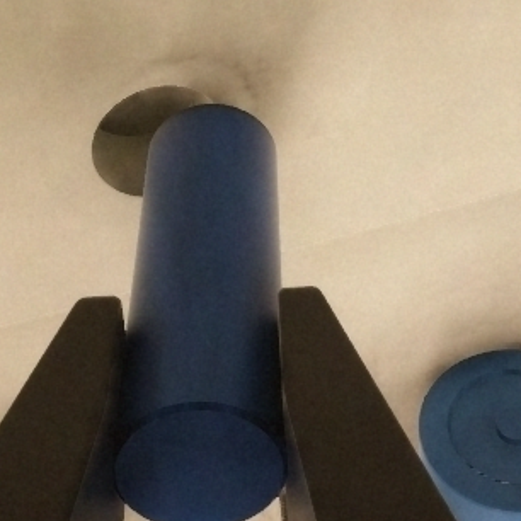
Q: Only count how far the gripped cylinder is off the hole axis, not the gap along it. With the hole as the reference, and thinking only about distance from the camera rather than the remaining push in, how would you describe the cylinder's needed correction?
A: Closer to the camera
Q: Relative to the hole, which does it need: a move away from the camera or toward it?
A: toward
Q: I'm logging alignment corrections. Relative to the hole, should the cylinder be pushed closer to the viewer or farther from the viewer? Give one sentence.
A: It should be pushed closer to the viewer.
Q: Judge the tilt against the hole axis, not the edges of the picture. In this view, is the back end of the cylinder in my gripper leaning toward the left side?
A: Yes
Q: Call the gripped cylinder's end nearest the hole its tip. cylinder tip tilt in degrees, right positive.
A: 14
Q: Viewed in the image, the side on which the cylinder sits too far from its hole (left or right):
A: Right
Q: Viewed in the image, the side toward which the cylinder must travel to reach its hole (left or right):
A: Left
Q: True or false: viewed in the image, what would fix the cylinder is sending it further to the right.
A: False
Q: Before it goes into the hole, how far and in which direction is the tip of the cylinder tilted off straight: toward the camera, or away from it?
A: 7° away from the camera
